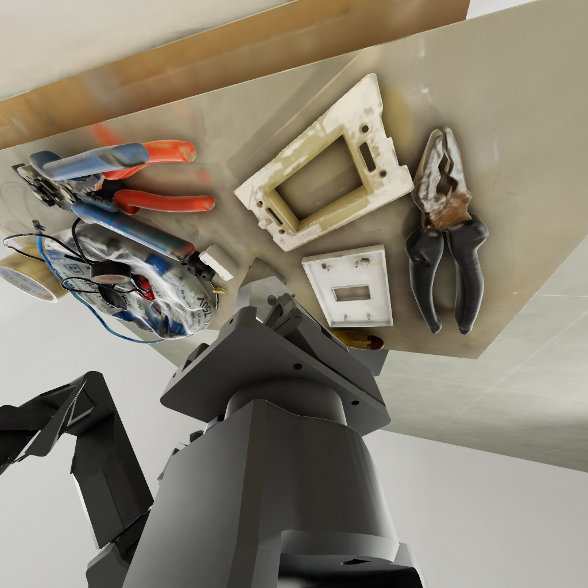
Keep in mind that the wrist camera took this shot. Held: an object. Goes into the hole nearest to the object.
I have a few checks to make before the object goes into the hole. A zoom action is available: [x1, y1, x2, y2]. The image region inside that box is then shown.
[220, 250, 320, 350]
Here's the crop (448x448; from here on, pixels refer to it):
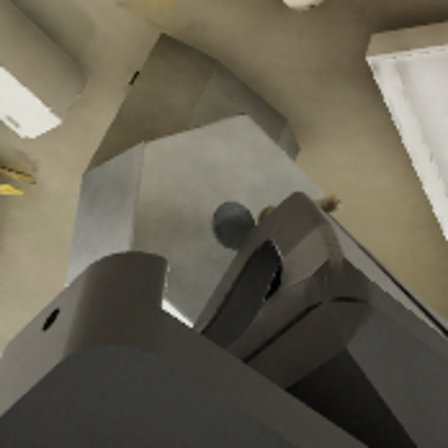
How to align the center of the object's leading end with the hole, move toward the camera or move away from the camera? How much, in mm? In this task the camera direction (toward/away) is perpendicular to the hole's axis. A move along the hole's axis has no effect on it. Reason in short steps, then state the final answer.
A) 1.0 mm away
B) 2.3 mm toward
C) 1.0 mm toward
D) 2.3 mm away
Leading end at (268, 222), hole at (234, 225)
Gap along the axis ≈ 9.4 mm
Pushed straight in, it lands at (244, 229)
Its miss has a component of 9.1 px away from the camera
Scale that way ≈ 3.98 px/mm
Offset = 9.1 / 3.98 = 2.3 mm
Final answer: B
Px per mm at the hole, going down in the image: 4.7
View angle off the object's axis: 34 degrees
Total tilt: 1 degree
